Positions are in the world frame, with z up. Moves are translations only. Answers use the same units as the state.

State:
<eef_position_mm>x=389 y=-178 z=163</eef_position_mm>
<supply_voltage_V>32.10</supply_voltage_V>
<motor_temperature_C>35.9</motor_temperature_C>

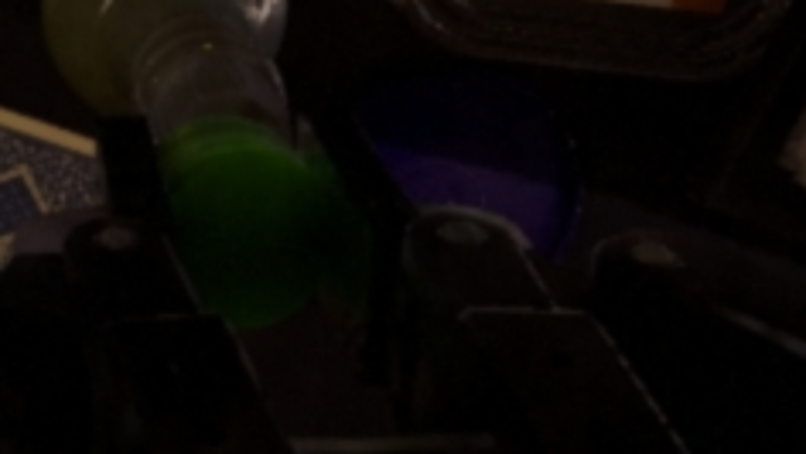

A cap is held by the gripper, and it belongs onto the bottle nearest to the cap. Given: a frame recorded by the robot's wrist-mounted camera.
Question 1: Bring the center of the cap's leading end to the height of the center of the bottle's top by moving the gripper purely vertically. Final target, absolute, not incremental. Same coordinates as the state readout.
x=389 y=-178 z=158
